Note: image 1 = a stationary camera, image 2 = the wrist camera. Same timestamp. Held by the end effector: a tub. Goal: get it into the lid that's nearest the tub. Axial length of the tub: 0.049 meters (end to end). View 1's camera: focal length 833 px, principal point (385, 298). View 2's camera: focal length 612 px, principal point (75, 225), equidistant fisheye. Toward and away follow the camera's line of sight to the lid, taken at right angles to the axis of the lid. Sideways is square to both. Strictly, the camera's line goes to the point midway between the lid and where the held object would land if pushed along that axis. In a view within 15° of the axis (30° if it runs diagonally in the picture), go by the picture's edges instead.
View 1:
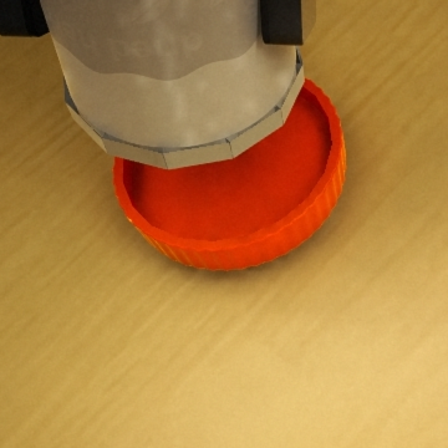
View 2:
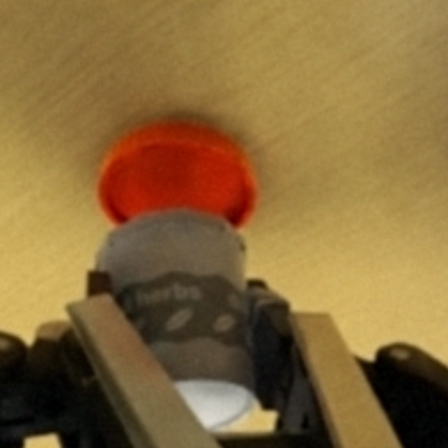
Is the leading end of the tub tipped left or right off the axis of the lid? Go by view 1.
left
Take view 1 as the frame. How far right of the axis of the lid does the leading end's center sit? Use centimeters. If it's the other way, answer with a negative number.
-0.1
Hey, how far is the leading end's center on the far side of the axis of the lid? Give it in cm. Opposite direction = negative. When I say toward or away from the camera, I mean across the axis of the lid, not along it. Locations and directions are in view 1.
0.0
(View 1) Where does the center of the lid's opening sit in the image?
(226, 149)
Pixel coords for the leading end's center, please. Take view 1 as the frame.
(187, 77)
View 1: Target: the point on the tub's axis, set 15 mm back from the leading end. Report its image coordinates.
(171, 16)
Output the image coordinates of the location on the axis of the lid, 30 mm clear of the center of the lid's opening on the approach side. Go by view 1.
(180, 50)
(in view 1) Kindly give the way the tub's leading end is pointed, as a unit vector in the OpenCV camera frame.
[-0.01, 0.50, 0.86]
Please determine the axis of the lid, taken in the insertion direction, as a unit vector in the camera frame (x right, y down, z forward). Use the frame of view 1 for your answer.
[0.12, 0.47, 0.88]
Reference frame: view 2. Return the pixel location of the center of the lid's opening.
(177, 199)
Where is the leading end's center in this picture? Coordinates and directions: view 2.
(170, 259)
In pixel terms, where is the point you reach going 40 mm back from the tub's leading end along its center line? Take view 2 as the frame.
(182, 379)
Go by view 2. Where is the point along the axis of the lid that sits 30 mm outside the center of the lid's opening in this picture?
(172, 275)
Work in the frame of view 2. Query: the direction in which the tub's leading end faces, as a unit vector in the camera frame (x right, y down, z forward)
[0.01, -0.75, 0.66]
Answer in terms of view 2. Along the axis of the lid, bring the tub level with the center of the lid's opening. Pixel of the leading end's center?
(174, 200)
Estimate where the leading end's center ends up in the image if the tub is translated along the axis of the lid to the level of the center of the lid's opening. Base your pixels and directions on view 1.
(222, 152)
